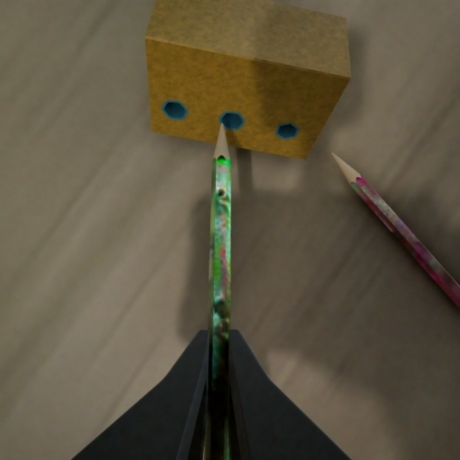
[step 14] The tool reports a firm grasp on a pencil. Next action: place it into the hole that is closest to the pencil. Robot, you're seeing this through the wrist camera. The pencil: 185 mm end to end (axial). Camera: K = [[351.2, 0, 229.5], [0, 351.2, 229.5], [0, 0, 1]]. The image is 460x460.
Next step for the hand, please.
Swing the pencil's tail end 5.7 deg to the left and 3.5 deg nearer to the camera, pivoting on its leading end. Move the pencil 4.0 mm to the right and 3.9 mm further from the camera. Then slide it straight in.

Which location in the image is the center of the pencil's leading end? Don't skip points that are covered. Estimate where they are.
(222, 124)

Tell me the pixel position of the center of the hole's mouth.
(231, 120)

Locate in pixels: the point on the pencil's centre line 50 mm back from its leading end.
(220, 233)

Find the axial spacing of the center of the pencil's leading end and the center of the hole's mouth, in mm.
6.4 mm

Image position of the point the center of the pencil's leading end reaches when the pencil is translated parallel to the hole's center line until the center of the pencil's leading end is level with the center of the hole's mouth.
(223, 113)

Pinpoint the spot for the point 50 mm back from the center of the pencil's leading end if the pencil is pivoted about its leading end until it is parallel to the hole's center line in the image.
(207, 229)
